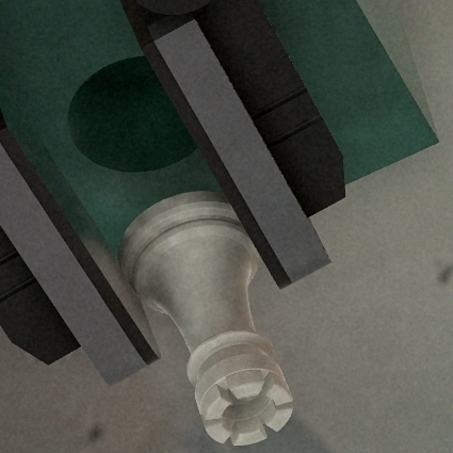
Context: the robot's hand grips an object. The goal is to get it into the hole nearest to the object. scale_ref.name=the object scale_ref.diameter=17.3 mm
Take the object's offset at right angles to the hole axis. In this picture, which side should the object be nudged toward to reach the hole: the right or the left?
It should be nudged toward the left.

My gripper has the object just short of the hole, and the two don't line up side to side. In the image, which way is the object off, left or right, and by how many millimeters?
Right, 2 mm

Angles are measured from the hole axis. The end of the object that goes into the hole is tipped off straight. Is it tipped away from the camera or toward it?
toward

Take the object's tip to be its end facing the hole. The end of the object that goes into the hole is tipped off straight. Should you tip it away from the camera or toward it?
away

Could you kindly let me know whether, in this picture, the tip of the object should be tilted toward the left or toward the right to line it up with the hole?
The tip should be tilted toward the right.

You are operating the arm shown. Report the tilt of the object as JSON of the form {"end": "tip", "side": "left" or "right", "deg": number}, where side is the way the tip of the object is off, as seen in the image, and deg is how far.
{"end": "tip", "side": "left", "deg": 6}

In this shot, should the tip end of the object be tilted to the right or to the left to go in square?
It should be tilted to the right.

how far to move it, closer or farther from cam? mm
closer, 2 mm

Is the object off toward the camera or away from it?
away

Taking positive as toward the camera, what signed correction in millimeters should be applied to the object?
+2 mm
